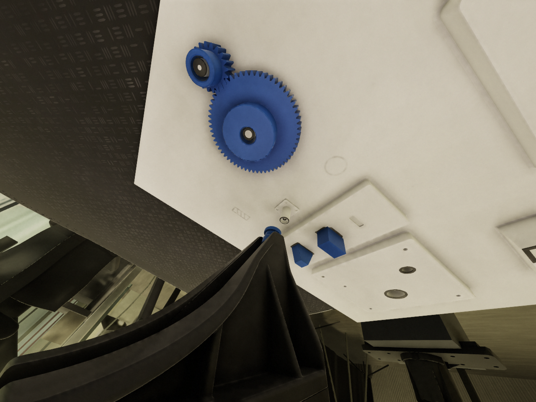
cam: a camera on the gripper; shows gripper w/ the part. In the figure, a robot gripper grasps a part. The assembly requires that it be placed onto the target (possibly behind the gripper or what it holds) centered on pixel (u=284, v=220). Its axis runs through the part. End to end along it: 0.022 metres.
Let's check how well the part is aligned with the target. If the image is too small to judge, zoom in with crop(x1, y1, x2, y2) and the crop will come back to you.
crop(230, 180, 330, 280)
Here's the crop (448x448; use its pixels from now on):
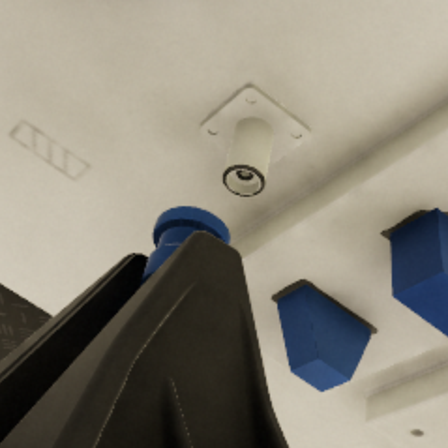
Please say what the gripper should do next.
Move the part 7 mm right and 7 mm closer to the camera. Then guide it straight on.
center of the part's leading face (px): (192, 231)
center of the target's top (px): (243, 182)
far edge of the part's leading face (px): (187, 255)
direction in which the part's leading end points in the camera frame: [0.22, -0.61, 0.76]
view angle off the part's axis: 50°
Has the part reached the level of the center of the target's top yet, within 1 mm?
no
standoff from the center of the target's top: 9 mm
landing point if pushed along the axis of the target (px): (202, 195)
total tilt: 1°
